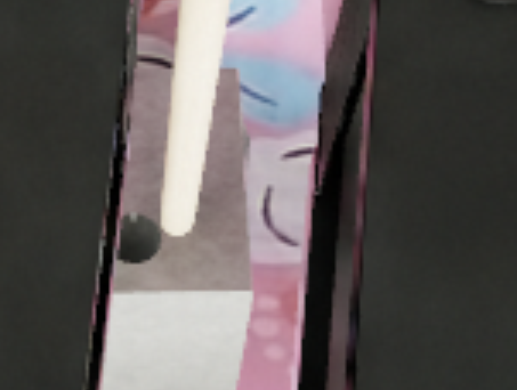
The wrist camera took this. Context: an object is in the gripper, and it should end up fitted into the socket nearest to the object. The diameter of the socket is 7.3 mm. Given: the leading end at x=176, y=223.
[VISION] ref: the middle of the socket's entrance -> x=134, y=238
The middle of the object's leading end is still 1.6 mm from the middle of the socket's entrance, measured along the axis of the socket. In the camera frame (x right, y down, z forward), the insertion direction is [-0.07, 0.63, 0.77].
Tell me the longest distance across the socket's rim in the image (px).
55 px

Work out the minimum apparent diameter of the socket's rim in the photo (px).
50 px

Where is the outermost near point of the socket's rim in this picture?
x=131, y=263

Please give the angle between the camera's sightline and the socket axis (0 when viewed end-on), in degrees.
26°

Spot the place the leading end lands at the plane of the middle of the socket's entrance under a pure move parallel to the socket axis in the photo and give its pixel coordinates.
x=176, y=228

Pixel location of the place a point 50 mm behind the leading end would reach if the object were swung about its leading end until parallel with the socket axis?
x=197, y=24

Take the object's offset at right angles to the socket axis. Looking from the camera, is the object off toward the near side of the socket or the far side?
Far side

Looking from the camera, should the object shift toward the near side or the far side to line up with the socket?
Near side

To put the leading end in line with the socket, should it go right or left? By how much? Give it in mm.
Left, 5.5 mm

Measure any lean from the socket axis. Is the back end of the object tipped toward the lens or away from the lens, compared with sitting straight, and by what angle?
Toward the lens, 4°

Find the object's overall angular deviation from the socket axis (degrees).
4°

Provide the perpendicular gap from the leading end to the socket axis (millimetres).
5.9 mm
